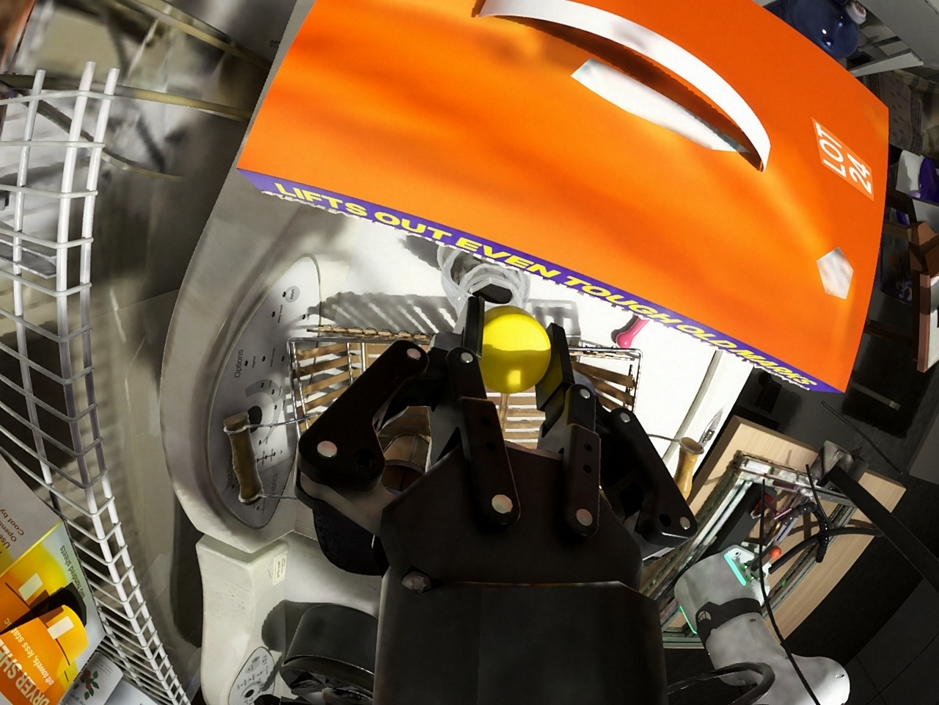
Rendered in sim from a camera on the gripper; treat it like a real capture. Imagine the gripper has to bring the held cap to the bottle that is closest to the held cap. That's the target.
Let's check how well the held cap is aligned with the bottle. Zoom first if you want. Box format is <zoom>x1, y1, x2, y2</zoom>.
<zoom>430, 240, 620, 430</zoom>
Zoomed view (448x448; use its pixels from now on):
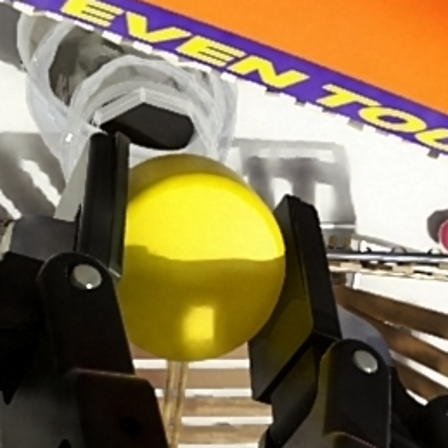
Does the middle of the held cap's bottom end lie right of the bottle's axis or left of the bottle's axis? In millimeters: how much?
5.0 mm right
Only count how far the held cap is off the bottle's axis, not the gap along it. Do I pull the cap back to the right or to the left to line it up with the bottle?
left
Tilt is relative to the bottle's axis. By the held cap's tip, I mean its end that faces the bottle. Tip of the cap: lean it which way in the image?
Right
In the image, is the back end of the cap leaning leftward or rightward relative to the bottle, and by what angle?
Rightward, 8°
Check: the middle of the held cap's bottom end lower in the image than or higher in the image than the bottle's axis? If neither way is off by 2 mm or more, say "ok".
Lower
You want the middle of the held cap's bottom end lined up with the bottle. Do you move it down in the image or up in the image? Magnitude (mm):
8.7 mm up
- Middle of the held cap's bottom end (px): (178, 245)
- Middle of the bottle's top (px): (148, 164)
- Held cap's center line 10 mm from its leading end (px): (189, 261)
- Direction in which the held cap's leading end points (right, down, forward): [-0.11, -0.30, 0.95]
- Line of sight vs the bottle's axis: 13°
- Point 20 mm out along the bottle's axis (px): (151, 186)
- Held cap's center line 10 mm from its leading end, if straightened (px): (181, 262)
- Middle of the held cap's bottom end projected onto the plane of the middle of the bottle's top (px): (171, 203)
